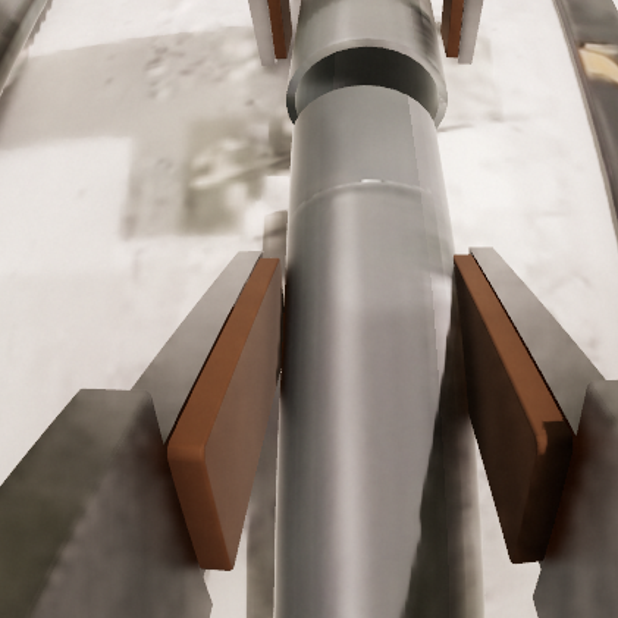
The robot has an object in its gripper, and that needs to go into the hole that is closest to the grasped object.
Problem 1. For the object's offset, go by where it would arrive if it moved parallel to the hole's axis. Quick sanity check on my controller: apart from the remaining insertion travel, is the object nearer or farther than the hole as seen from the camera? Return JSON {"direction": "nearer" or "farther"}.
{"direction": "nearer"}
